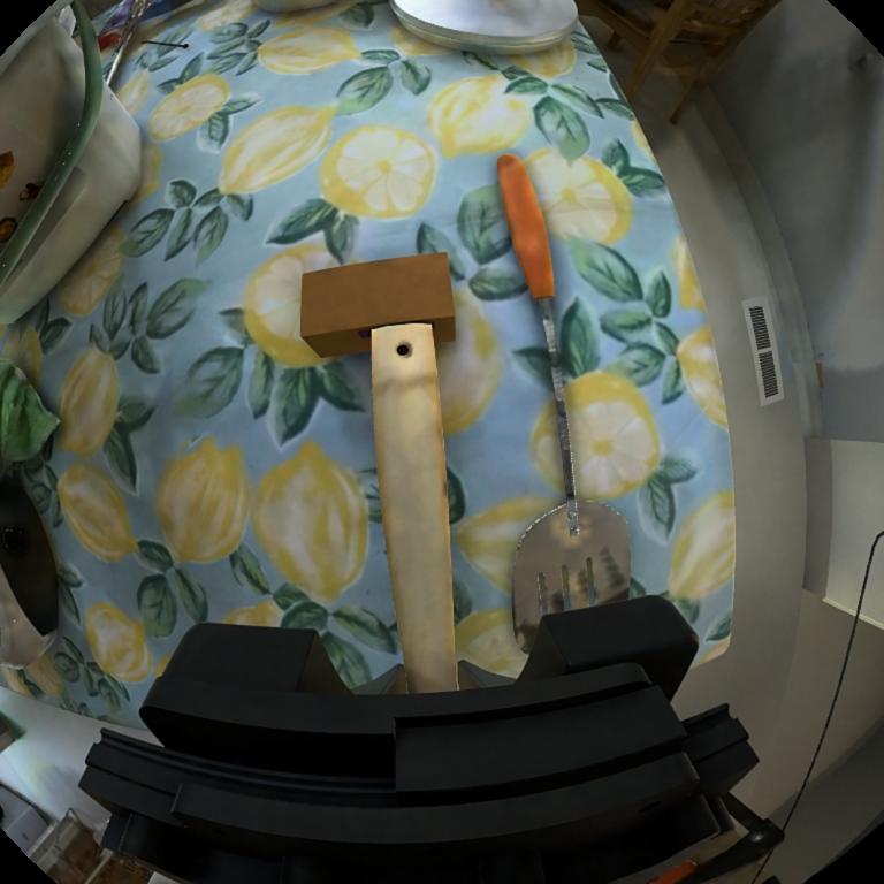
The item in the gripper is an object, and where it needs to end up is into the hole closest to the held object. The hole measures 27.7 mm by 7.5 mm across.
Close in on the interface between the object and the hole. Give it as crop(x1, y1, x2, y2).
crop(260, 240, 550, 530)
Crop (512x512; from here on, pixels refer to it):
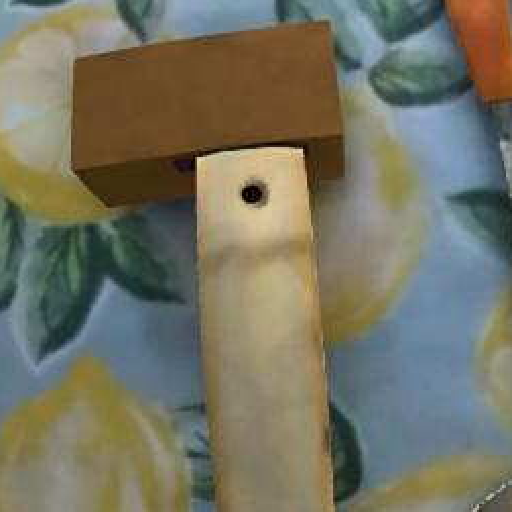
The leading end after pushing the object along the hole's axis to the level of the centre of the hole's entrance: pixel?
[247, 148]
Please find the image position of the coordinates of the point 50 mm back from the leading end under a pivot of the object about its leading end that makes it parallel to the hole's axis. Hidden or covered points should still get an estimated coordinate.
[263, 353]
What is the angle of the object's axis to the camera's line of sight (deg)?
60°
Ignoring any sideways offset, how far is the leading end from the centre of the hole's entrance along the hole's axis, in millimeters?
1.3 mm
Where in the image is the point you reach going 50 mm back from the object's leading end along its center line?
[263, 350]
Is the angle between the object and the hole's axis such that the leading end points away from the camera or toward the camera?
away
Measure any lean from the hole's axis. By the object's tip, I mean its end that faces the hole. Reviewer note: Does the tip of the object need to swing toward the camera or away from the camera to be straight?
The tip needs to swing 4° toward the camera.
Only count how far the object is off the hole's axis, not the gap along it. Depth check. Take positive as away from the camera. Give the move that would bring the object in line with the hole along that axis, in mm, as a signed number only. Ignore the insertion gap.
+5.9
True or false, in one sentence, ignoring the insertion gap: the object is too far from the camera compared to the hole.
False, it is not too far from the camera.
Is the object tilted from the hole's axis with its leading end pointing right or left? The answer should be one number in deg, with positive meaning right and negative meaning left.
0
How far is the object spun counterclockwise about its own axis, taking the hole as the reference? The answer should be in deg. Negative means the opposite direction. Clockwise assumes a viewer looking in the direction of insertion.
-3
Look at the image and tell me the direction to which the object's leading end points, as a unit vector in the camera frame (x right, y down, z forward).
[-0.10, -0.97, 0.22]
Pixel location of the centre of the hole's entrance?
[241, 158]
